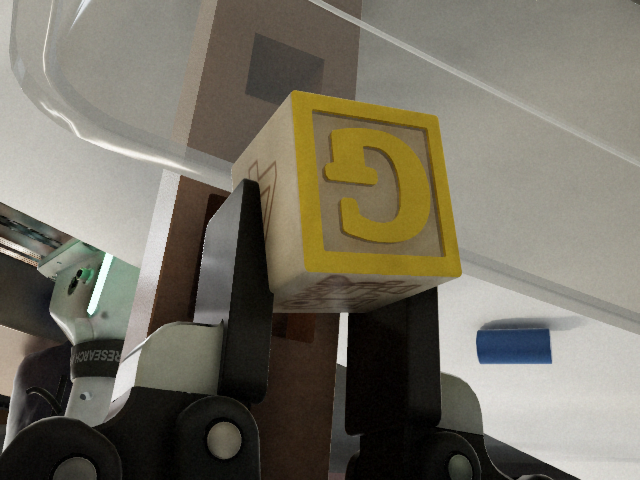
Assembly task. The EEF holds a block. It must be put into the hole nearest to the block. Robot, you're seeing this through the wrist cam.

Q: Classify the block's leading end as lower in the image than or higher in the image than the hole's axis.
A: lower
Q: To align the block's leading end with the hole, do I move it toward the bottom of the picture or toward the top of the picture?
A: up
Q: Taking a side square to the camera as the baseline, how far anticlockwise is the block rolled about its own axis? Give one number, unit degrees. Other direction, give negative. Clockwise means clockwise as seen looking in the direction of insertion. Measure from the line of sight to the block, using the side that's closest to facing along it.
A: -34.6
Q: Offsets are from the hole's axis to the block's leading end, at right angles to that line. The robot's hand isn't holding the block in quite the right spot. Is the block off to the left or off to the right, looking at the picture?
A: It's off to the right.
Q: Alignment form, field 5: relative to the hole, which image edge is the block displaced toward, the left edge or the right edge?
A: Right edge
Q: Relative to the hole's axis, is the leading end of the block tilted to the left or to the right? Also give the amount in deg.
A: 1.2° left
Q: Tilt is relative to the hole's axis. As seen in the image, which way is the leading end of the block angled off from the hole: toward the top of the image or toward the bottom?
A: top
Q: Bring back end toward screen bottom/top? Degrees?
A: Toward screen top, 4.0°
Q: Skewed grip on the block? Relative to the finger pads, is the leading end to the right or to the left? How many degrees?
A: 1.7° right
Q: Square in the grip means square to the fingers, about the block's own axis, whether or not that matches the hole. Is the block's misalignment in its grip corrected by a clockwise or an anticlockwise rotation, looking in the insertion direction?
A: Clockwise
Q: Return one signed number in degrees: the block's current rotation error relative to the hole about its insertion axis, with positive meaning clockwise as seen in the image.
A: -12.4
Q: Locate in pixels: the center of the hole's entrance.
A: (260,267)
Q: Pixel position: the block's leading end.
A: (300,240)
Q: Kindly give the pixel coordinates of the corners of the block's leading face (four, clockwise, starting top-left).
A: (229,165), (355,179), (369,313), (236,313)
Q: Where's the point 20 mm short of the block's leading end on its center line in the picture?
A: (348,207)
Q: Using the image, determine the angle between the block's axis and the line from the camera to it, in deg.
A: 30.4
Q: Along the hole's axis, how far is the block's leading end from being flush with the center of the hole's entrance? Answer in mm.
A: 20 mm
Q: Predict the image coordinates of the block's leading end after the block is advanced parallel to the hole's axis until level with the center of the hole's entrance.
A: (266,272)
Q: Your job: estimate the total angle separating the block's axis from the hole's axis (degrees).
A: 4.2
